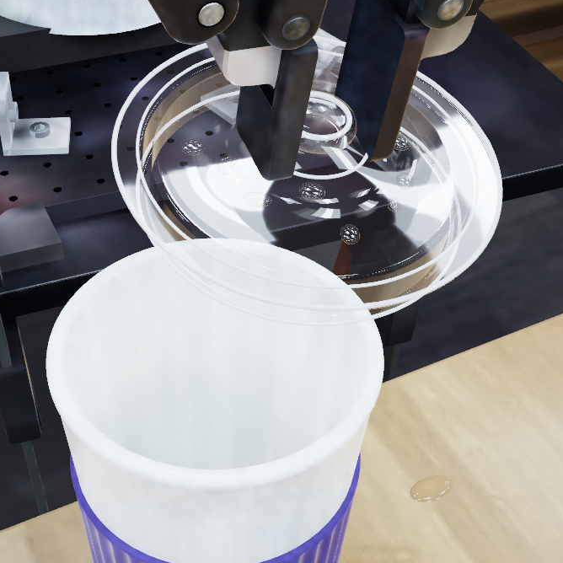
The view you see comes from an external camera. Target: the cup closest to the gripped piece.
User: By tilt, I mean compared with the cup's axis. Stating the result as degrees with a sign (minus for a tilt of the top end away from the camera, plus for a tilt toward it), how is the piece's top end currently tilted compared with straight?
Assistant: +8°
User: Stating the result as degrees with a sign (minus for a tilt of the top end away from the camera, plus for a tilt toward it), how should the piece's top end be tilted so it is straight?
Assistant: -8°
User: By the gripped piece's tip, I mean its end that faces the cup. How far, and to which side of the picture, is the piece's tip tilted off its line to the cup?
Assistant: 6° to the left
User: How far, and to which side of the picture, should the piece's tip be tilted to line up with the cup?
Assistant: 6° to the right
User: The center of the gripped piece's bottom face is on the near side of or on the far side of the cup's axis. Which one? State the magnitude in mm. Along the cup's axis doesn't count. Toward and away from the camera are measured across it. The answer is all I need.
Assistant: far side, 15.0 mm
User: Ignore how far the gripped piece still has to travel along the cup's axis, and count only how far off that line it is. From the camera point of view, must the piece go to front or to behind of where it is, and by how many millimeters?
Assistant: To front, 15.0 mm
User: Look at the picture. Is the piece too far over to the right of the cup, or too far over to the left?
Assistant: right
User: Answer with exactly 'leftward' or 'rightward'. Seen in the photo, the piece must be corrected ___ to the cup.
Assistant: leftward
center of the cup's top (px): [215, 344]
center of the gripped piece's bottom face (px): [299, 196]
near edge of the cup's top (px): [205, 483]
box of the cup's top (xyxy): [45, 236, 384, 482]
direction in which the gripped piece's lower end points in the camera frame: [-0.10, 0.65, 0.76]
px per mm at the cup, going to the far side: 2.7
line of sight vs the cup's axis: 44°
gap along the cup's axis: 38.8 mm
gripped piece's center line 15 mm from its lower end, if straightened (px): [302, 147]
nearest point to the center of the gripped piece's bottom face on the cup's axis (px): [215, 232]
